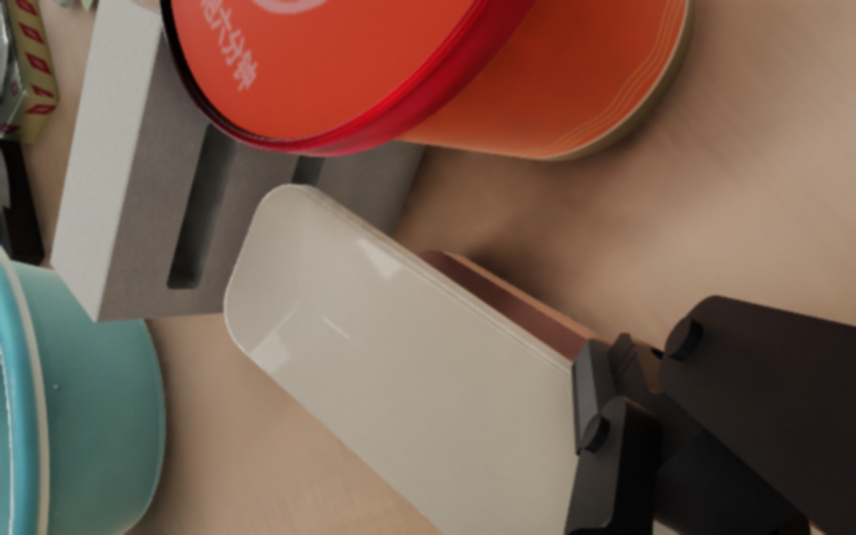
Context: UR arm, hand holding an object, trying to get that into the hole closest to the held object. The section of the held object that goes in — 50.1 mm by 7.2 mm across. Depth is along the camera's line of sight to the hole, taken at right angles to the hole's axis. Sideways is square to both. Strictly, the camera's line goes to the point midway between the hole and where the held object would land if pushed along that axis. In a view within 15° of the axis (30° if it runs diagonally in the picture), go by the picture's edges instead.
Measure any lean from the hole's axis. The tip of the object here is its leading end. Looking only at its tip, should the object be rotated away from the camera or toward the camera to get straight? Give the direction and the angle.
Away from the camera, 11°
